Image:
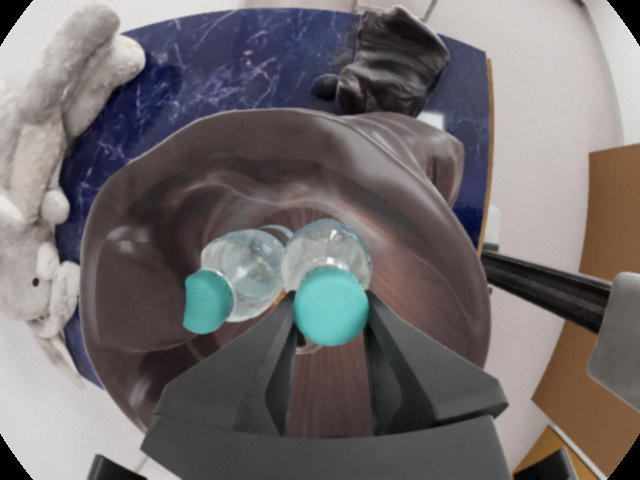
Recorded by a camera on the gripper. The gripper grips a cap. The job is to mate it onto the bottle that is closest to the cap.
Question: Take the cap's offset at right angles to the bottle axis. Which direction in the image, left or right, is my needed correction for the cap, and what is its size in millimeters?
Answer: Left, 2 mm
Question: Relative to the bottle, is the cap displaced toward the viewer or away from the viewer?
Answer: Away from the viewer
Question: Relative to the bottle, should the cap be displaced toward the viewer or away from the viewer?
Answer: Toward the viewer
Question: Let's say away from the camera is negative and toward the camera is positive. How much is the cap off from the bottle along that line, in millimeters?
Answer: -2 mm
